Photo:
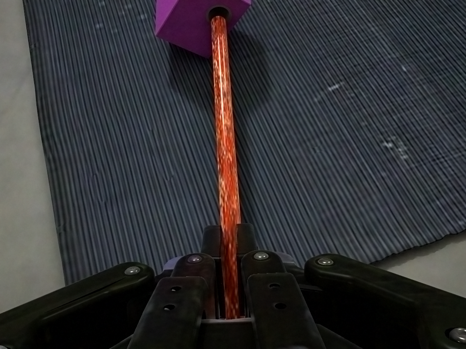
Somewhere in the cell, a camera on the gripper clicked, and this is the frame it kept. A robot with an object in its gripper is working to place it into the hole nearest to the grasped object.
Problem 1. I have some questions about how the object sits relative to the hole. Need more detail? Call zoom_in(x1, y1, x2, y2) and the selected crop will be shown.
zoom_in(140, 0, 240, 100)
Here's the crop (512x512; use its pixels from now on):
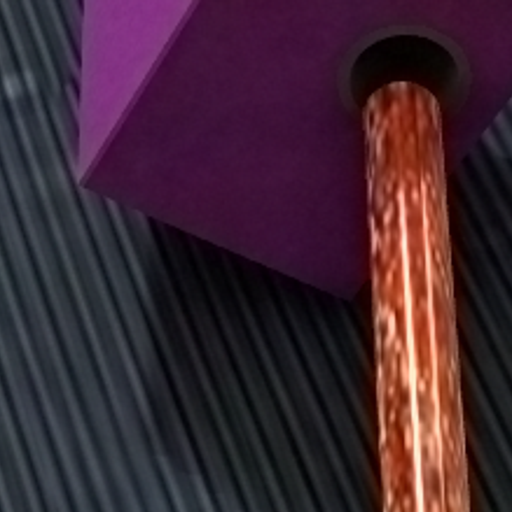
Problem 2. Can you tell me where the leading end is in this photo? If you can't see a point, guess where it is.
(401, 111)
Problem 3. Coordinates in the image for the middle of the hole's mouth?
(404, 81)
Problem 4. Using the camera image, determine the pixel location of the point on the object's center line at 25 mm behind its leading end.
(411, 264)
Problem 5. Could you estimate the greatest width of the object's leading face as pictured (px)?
76
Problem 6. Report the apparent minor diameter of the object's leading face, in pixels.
63
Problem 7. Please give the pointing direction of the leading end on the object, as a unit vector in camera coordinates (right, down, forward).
[-0.06, -0.85, 0.53]
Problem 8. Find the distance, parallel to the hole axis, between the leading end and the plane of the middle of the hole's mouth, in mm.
2.0 mm
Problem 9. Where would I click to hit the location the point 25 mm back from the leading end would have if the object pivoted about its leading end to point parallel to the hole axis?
(413, 266)
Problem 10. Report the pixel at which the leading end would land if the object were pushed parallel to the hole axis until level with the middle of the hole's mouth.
(400, 99)
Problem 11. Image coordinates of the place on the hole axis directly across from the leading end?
(405, 93)
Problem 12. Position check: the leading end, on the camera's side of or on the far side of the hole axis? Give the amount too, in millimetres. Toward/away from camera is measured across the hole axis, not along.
2.4 mm to the far side
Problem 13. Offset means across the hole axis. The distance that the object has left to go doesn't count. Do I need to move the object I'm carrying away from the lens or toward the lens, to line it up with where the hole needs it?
I need to move it toward the lens.
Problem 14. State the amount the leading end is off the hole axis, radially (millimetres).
2.4
